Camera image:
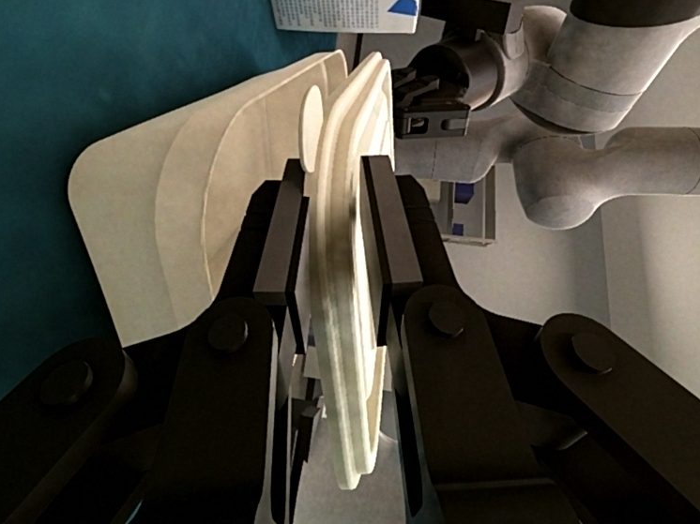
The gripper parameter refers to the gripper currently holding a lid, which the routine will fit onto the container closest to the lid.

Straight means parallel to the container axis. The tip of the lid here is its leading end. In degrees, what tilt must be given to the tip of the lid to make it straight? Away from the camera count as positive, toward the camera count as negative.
-2°
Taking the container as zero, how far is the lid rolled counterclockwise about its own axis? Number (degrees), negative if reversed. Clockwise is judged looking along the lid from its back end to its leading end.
-2
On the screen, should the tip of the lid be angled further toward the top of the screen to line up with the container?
Yes
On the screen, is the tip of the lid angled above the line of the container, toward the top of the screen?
No
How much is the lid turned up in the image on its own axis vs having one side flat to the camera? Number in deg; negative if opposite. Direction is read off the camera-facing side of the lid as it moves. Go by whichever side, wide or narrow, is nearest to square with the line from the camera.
-28
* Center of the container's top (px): (313, 196)
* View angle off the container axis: 76 degrees
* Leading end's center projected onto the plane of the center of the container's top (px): (309, 197)
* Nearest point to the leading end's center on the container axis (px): (368, 202)
